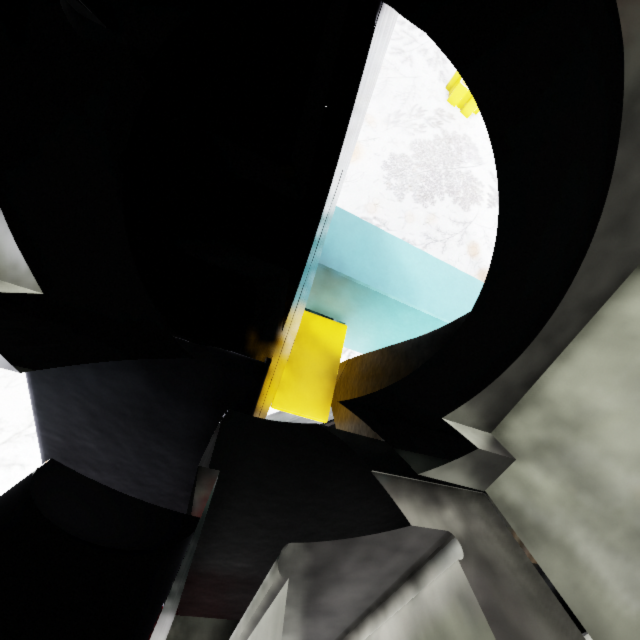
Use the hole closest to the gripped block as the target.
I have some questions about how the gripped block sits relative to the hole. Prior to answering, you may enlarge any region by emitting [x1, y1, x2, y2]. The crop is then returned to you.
[220, 230, 420, 430]
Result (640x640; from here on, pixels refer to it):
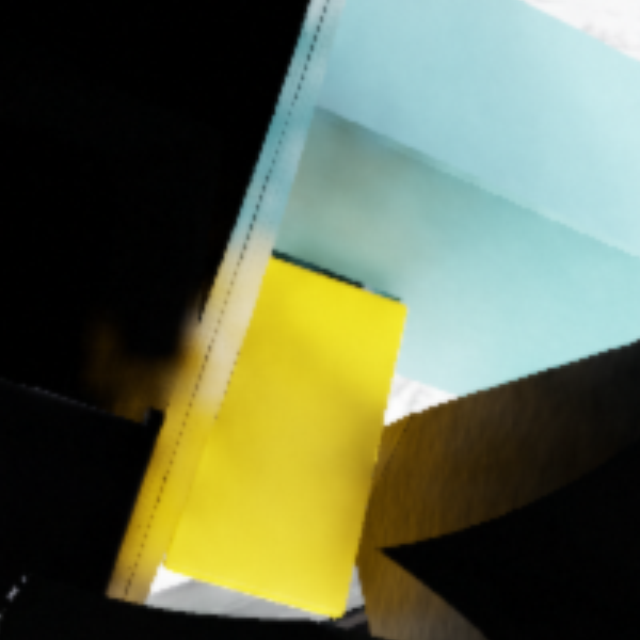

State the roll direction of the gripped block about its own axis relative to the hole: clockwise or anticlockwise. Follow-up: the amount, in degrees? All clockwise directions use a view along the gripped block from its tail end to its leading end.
4° anticlockwise

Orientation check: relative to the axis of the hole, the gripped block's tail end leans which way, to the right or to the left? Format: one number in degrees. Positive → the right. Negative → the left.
-1

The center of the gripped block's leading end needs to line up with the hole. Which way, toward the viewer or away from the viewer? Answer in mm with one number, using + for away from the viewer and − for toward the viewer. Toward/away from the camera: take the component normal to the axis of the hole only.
4.1

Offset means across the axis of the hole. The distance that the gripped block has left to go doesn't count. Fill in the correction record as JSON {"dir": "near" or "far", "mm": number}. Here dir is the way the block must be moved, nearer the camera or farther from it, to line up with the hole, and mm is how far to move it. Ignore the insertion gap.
{"dir": "far", "mm": 4.1}

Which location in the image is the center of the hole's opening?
[311, 298]

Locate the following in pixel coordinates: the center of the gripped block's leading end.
[321, 304]

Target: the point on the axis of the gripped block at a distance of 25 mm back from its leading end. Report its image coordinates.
[286, 431]

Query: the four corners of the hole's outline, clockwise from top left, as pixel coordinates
[262, 244], [403, 299], [350, 341], [232, 297]

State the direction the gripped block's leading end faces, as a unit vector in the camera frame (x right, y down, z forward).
[0.25, -0.87, 0.43]

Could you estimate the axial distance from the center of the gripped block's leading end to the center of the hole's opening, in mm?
2.6

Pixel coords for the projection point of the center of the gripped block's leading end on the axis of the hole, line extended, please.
[308, 310]

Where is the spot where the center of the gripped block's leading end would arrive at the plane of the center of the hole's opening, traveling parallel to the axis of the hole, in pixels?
[324, 292]

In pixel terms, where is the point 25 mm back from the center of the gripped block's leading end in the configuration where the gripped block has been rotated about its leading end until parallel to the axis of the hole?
[288, 430]
